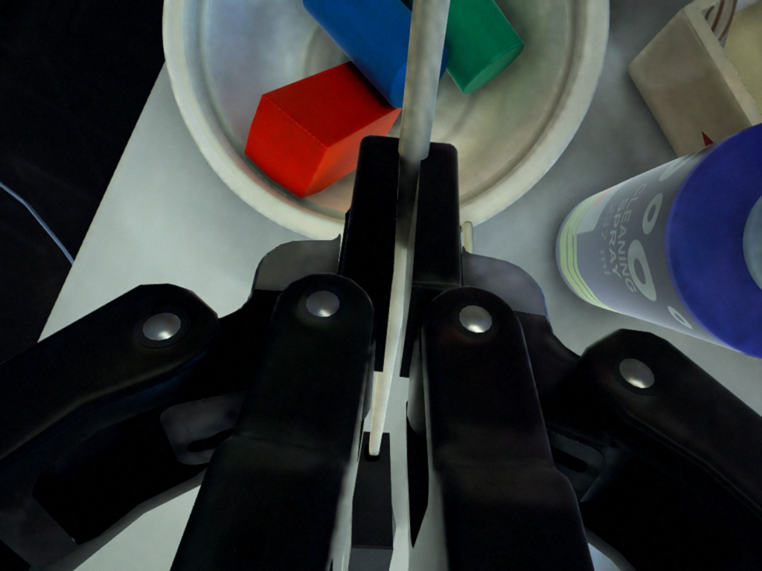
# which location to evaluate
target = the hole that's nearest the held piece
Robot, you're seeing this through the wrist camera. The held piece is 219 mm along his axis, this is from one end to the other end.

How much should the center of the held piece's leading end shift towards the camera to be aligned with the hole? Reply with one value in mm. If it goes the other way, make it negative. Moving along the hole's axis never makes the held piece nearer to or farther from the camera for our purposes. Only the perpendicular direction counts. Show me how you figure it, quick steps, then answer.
Leading end at (374, 447), hole at (372, 452)
Gap along the axis ≈ 3.3 mm
Pushed straight in, it lands at (373, 453)
Its miss has a component of 1.0 px nearer to the camera
Scale that way ≈ 2.49 px/mm
Offset = 1.0 / 2.49 = 0.4 mm
Answer: -0.4
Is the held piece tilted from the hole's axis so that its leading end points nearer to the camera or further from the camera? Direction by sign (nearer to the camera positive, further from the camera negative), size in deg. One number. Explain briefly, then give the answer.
Leading end at (374, 447)
50 mm back along its center line: (383, 369)
If it were straight, that would be at (390, 334)
The difference has a component of 31.3 px nearer to the camera
At about 2.55 px/mm, that's 31.3 / 2.55 = 12.3 mm
Its tail end leans asin(12.3 / 50) = 14° that way, so its leading end points further from the camera
Answer: -14
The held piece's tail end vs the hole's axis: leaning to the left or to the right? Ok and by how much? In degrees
left, 1 degree
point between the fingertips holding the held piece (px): (407, 178)
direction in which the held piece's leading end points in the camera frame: [-0.06, 0.63, 0.78]
